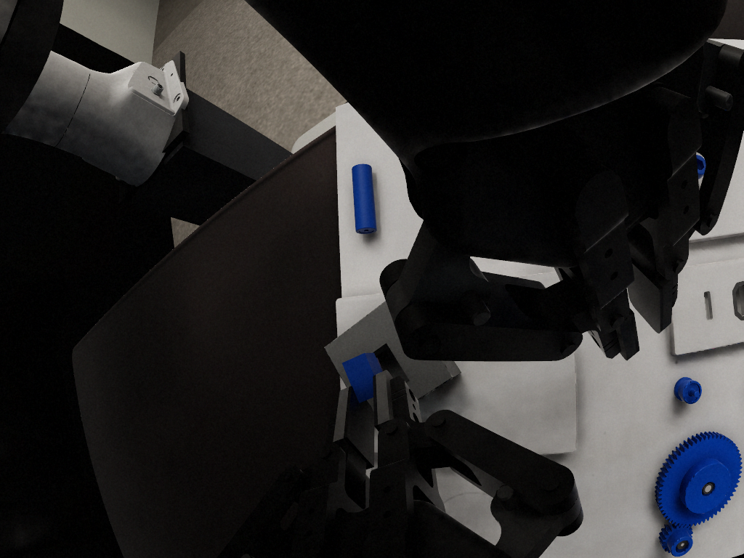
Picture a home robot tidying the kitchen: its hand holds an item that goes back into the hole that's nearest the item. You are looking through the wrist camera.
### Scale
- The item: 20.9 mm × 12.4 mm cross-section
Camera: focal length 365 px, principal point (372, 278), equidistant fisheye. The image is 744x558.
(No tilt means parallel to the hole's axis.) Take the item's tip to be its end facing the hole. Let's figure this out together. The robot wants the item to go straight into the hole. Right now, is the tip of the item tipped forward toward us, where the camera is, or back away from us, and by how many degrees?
Back away from us, 9.4 degrees.
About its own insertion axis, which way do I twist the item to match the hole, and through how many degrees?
Counterclockwise, through 9.0 degrees.
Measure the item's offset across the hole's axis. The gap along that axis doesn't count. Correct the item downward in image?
No
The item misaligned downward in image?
Yes
